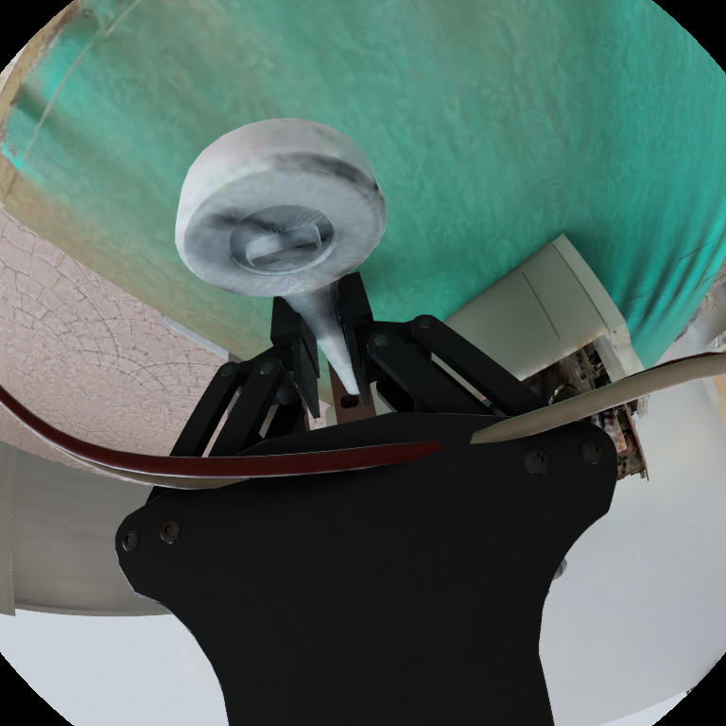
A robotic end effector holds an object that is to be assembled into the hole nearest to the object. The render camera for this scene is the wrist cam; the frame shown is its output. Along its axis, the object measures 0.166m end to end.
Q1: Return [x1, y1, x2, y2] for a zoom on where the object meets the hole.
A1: [310, 340, 410, 440]
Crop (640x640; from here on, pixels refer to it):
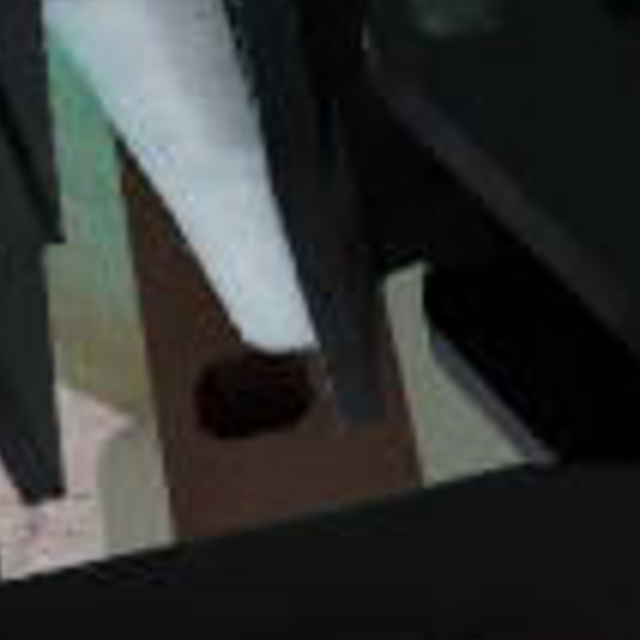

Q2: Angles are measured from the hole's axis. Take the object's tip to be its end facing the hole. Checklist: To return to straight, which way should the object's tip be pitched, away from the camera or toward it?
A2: The tip should be pitched 14° toward the camera.

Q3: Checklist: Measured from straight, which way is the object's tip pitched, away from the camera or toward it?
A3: The tip is pitched 14° away from the camera.
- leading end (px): [296, 314]
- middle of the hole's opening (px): [251, 394]
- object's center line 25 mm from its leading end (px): [270, 255]
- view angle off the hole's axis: 25°
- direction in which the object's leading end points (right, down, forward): [0.07, 0.27, 0.96]
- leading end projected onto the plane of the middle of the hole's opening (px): [313, 370]
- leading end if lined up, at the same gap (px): [230, 339]
